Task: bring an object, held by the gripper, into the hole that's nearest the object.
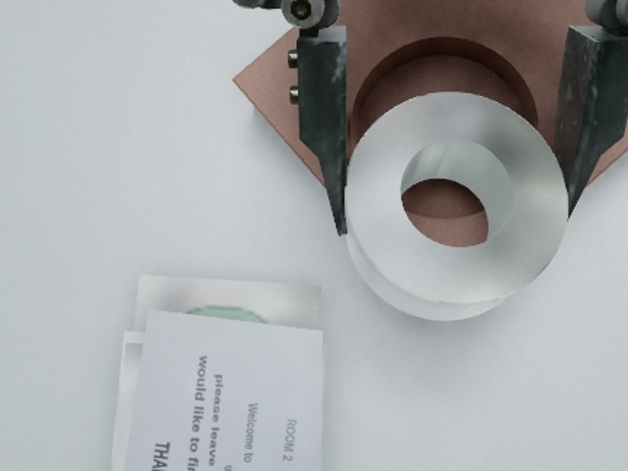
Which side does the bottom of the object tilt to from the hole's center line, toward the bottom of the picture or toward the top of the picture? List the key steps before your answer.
Bottom at [440, 223]
30 mm back along its center line: [455, 194]
If it were straight, that would be at [444, 216]
The difference has a component of 22.0 px toward the top of the picture
At about 3.54 px/mm, that's 22.0 / 3.54 = 6.2 mm
Its upper end leans asin(6.2 / 30) = 12° that way, so its bottom points toward the bottom of the picture
Answer: down
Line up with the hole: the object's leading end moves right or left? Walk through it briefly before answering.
Bottom at [440, 223], hole at [443, 126]
Gap along the axis ≈ 8.5 mm
Pushed straight in, it lands at [439, 225]
Its miss has a component of 5.4 px left
Scale that way ≈ 2.9 px/mm
Offset = 5.4 / 2.9 = 1.9 mm
Answer: right
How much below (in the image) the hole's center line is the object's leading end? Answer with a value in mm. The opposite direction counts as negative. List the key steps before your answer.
Bottom at [440, 223], hole at [443, 126]
Gap along the axis ≈ 8.5 mm
Pushed straight in, it lands at [439, 225]
Its miss has a component of 99.1 px toward the bottom of the picture
Scale that way ≈ 2.86 px/mm
Offset = 99.1 / 2.86 = 34.7 mm
Answer: 34.7
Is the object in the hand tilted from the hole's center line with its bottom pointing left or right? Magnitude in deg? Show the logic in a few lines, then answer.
Bottom at [440, 223]
30 mm back along its center line: [455, 194]
If it were straight, that would be at [444, 216]
The difference has a component of 12.1 px right
At about 3.58 px/mm, that's 12.1 / 3.58 = 3.4 mm
Its upper end leans asin(3.4 / 30) = 7° that way, so its bottom points left
Answer: left, 7 degrees
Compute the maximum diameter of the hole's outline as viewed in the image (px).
188 px
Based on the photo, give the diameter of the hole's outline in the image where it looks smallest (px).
181 px
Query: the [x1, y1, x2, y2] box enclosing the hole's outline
[350, 36, 538, 219]
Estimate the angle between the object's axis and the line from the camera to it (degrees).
18 degrees
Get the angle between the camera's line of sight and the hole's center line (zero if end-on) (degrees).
13 degrees
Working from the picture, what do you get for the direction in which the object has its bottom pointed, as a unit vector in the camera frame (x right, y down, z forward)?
[-0.03, 0.35, 0.94]
